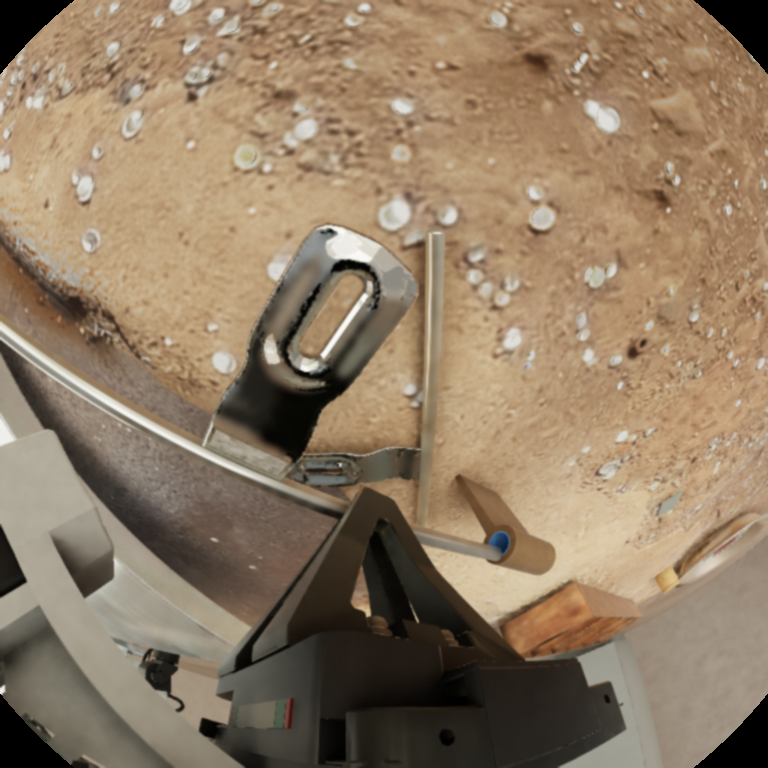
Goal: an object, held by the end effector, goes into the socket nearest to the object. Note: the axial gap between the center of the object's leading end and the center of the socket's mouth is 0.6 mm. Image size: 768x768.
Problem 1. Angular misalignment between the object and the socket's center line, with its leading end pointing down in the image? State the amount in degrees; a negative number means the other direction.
-3
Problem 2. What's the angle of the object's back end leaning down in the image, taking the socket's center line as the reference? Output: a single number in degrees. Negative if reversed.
3
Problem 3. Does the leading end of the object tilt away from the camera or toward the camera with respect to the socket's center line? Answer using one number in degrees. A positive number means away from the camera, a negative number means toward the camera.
-1
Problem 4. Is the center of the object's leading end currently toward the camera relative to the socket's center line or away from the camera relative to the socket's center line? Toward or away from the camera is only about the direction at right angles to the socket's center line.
Toward
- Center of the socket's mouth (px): (498, 544)
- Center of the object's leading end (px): (497, 554)
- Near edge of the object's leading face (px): (502, 556)
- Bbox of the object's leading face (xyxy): [492, 547, 503, 561]
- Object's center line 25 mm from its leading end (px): (464, 546)
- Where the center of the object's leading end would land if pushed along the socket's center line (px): (498, 554)
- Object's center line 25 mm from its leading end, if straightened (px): (466, 544)
